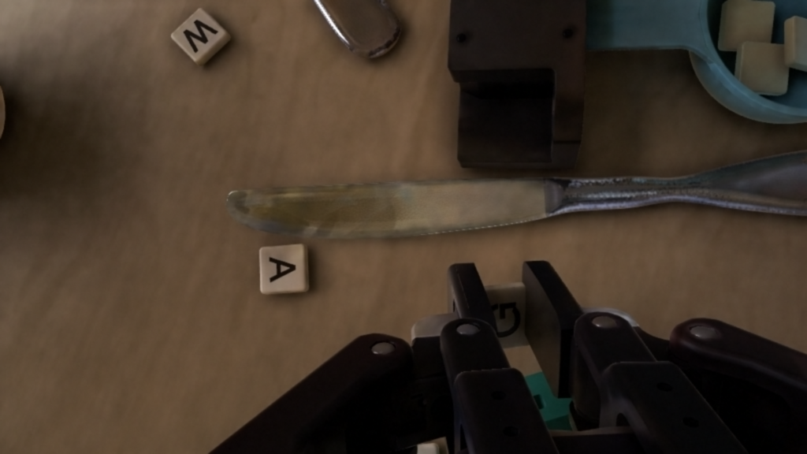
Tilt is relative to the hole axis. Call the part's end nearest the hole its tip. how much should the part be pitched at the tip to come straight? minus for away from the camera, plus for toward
-4°
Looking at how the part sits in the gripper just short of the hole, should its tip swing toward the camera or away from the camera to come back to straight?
Its tip should swing 4° away from the camera.
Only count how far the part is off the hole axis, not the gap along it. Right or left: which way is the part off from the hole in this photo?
It's off to the right.
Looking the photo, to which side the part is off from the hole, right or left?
Right
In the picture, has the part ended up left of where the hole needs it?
No
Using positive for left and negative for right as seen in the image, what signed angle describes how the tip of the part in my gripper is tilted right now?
13°
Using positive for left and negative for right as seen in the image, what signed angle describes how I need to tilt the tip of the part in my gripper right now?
-13°
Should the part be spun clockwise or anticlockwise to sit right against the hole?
clockwise
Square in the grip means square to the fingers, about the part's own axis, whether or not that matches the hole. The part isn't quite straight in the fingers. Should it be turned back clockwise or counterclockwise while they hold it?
It should be turned back clockwise, 7 degrees.
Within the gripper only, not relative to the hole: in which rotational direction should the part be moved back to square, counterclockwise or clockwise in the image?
Clockwise
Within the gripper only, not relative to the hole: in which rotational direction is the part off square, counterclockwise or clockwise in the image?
Counterclockwise
